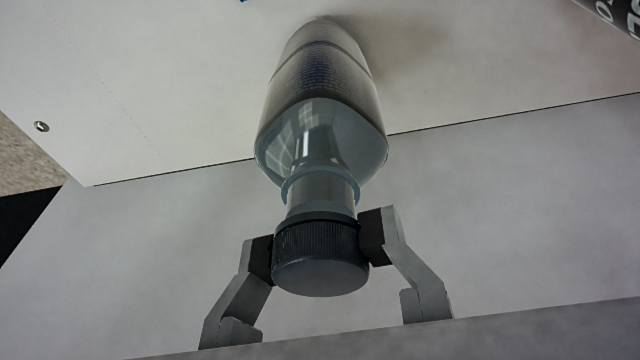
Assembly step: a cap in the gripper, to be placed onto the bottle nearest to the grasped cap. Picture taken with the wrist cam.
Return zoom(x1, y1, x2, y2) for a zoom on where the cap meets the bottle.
zoom(240, 160, 400, 320)
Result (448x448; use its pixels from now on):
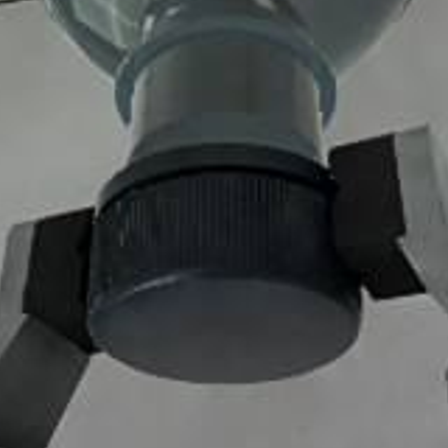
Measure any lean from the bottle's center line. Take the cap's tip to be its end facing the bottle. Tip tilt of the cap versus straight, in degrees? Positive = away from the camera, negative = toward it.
-4.3°
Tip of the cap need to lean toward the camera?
No
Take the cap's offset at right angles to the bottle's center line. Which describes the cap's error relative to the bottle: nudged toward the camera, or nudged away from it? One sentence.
It's nudged toward the camera.
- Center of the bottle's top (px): [225, 176]
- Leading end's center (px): [225, 216]
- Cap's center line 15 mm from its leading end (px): [225, 310]
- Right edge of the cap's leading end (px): [354, 216]
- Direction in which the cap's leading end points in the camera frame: [0.00, -0.77, 0.64]
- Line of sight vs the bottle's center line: 53.4 degrees
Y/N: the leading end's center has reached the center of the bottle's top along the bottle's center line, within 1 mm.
No
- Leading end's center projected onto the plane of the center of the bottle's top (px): [225, 157]
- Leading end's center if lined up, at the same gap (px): [225, 234]
